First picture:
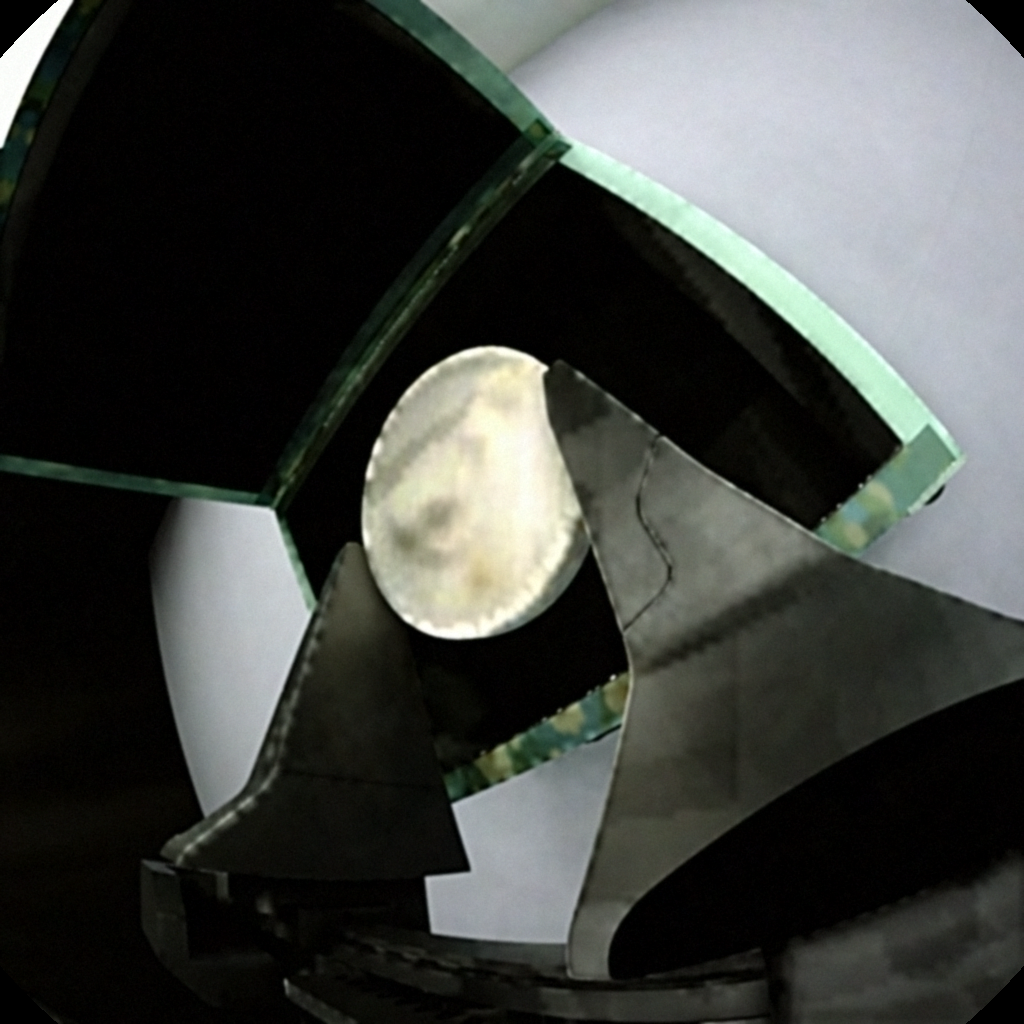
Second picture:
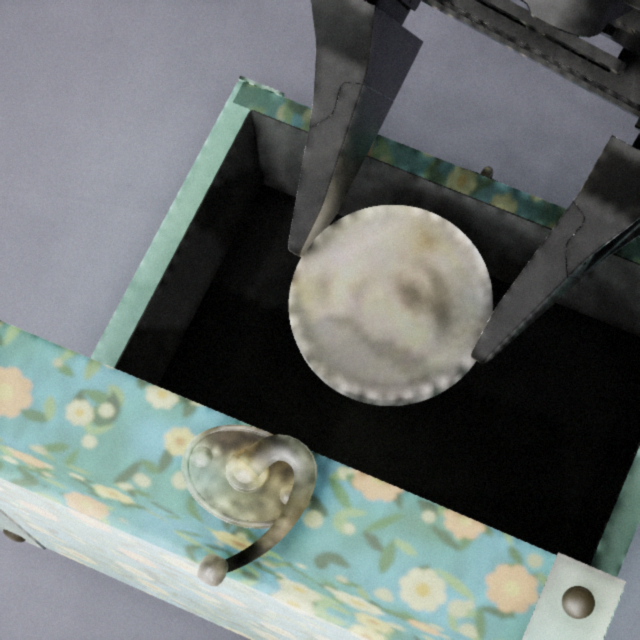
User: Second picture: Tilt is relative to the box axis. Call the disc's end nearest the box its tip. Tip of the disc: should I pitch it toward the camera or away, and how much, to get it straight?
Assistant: Toward, 4.9°
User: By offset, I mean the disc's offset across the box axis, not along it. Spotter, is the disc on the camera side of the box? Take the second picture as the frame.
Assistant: No
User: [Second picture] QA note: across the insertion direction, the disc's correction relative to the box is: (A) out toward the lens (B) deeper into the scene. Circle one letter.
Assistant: A
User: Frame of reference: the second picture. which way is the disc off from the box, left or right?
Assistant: left
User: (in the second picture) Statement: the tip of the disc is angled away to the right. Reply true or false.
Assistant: true
